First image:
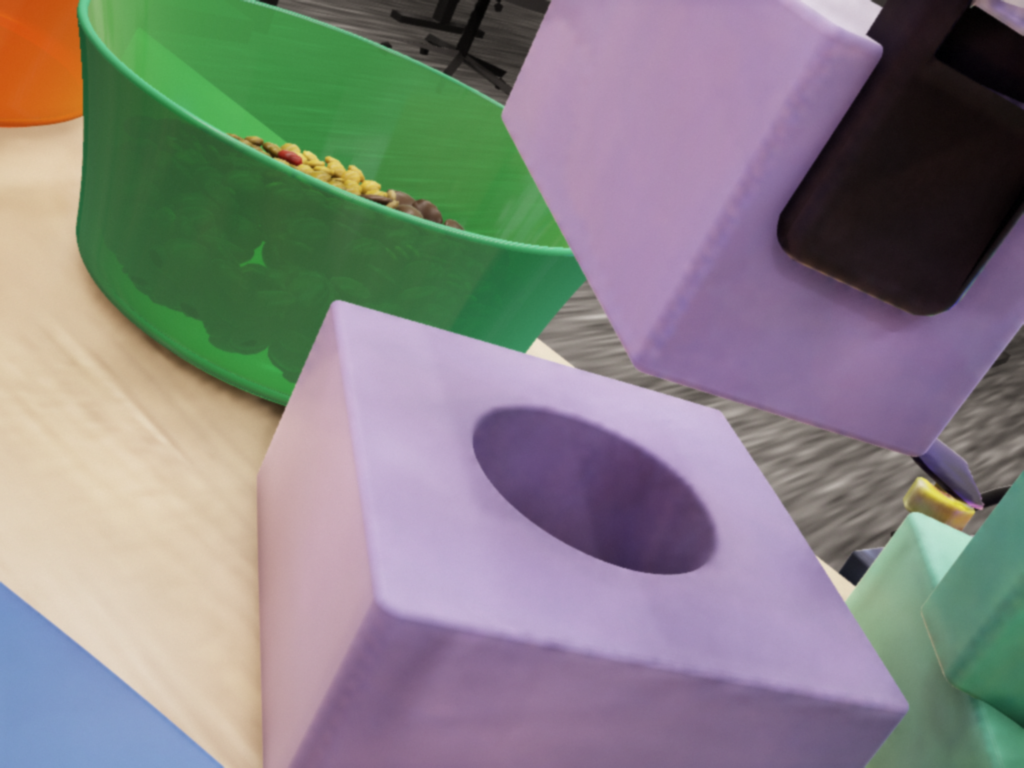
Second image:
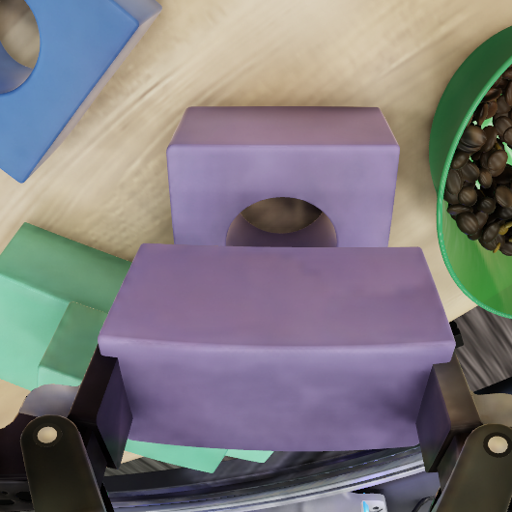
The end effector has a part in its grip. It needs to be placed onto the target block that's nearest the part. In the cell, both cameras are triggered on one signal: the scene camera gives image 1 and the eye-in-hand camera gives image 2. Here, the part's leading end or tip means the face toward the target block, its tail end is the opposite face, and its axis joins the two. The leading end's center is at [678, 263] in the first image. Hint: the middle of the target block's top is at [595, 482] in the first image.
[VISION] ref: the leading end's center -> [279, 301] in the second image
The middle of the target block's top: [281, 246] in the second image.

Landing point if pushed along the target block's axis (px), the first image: [565, 477]
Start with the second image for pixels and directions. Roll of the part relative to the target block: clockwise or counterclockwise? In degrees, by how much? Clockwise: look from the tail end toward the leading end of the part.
0°
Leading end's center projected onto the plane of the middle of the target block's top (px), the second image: [279, 233]
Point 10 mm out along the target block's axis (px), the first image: [625, 427]
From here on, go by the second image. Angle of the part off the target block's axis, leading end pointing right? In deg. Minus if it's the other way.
1
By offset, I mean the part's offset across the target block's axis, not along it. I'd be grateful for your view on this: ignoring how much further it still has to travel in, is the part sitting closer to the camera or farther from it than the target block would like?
closer
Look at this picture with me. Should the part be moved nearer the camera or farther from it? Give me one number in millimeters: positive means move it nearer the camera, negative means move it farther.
-5 mm
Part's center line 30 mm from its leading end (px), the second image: [276, 380]
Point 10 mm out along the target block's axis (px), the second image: [281, 263]
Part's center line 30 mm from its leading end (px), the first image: [793, 53]
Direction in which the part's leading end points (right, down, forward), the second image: [0.07, -0.38, 0.92]
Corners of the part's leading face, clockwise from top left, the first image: [496, 117], [707, 196], [929, 465], [632, 375]
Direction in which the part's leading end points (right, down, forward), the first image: [-0.41, 0.81, 0.42]
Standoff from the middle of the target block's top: 36 mm
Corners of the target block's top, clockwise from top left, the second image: [163, 144], [402, 145], [376, 325], [181, 323]
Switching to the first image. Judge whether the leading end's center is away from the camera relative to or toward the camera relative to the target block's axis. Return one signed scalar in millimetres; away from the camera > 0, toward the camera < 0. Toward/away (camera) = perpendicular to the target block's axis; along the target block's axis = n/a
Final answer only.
-3
